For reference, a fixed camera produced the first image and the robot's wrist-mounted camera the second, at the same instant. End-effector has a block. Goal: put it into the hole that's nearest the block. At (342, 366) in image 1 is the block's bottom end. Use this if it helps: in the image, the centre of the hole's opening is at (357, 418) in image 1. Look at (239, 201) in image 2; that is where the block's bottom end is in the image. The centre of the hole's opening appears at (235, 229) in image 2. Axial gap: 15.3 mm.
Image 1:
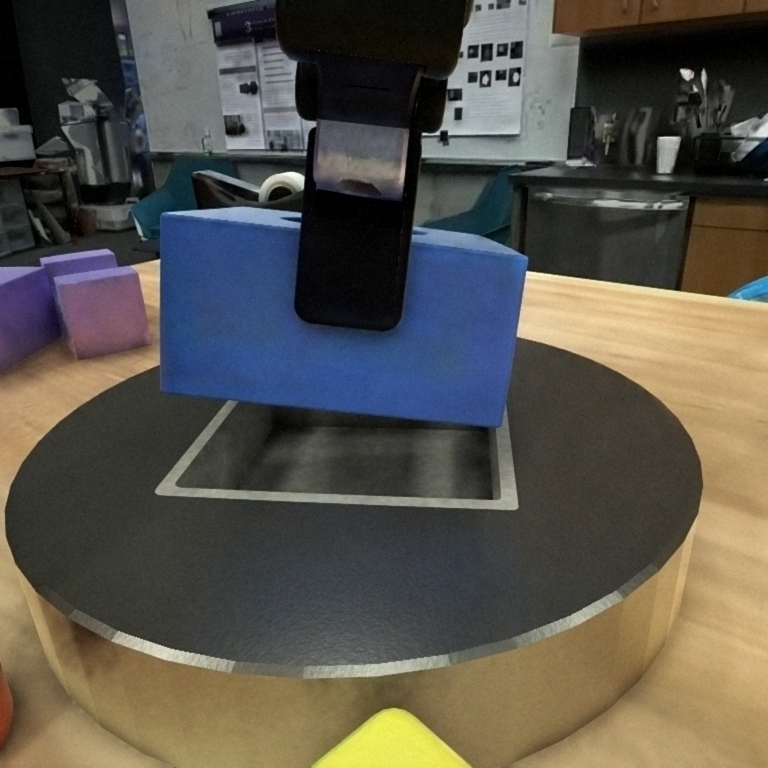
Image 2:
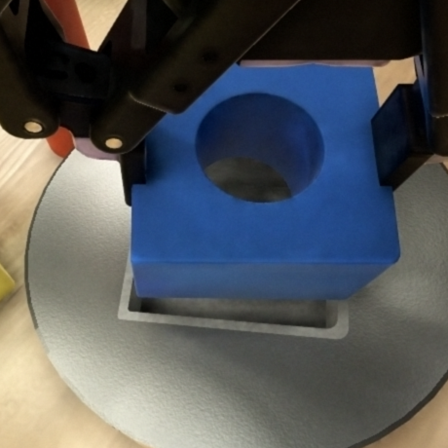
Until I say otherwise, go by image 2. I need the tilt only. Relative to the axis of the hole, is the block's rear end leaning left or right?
Right
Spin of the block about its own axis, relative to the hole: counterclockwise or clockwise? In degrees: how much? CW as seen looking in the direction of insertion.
Counterclockwise, 7°
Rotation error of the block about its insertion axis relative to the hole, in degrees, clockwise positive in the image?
-7
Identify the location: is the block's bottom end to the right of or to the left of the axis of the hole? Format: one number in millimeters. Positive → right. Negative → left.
1
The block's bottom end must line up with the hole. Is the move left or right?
Left
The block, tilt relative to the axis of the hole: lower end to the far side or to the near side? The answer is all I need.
Far side
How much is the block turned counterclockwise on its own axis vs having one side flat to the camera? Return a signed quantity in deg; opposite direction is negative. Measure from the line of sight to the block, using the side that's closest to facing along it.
20
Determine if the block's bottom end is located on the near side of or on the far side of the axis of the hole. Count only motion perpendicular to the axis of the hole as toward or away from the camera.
Far side
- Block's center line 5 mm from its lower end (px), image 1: (343, 349)
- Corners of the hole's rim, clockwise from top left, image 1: (266, 366), (490, 369), (502, 500), (170, 487)
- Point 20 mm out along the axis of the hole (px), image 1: (353, 352)
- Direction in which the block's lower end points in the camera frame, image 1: [-0.11, 0.95, 0.29]
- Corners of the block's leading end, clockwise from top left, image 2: (141, 116), (331, 115), (355, 300), (136, 298)
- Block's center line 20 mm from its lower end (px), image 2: (248, 174)
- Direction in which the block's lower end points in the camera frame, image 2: [0.04, 0.33, 0.94]
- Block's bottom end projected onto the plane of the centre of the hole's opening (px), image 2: (238, 222)
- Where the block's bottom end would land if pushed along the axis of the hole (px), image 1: (345, 416)
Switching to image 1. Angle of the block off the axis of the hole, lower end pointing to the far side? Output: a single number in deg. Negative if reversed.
-6
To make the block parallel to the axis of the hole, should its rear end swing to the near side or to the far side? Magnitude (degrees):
Near side, 6°
